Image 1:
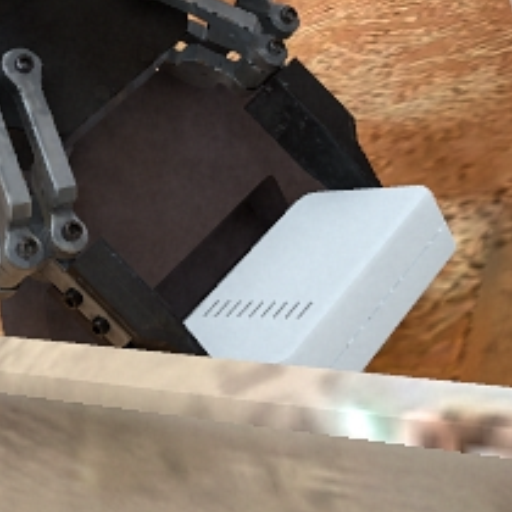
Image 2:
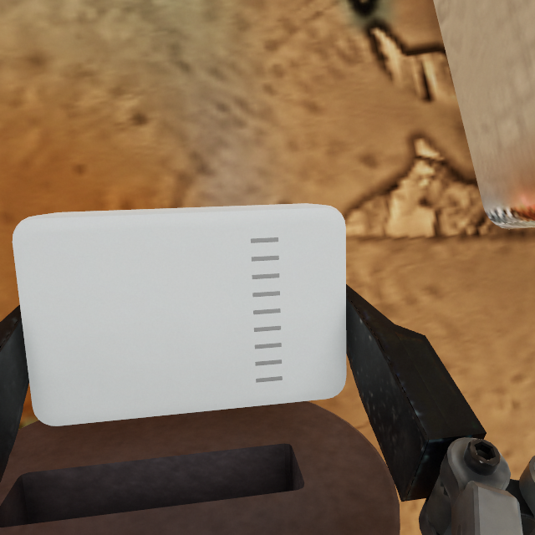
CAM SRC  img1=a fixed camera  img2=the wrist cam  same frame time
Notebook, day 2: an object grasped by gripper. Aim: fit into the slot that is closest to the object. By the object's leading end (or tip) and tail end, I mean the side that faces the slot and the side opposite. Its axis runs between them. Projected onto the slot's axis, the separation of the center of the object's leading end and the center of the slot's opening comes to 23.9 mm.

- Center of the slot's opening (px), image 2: (157, 480)
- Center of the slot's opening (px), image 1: (216, 273)
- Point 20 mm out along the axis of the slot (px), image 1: (261, 271)
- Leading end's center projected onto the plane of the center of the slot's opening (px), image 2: (203, 475)

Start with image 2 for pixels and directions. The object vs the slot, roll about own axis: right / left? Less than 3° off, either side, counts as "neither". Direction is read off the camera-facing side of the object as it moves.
neither
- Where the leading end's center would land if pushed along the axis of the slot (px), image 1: (191, 298)
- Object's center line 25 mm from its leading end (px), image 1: (307, 298)

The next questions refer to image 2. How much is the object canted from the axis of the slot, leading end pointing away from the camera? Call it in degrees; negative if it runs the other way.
-0.5

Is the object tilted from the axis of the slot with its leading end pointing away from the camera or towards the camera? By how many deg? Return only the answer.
0.5° towards
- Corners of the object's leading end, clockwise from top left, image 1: (299, 195), (328, 250), (186, 412), (151, 353)
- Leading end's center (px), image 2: (198, 397)
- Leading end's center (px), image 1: (245, 298)
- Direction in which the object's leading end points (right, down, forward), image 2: [0.03, 0.99, 0.16]
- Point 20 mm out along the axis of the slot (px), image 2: (151, 415)
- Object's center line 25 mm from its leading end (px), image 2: (192, 309)

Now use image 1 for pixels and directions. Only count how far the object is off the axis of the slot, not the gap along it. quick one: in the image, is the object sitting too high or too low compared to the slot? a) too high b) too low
b

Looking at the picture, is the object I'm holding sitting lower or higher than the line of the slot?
lower

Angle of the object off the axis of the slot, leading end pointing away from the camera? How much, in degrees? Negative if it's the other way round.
0.1
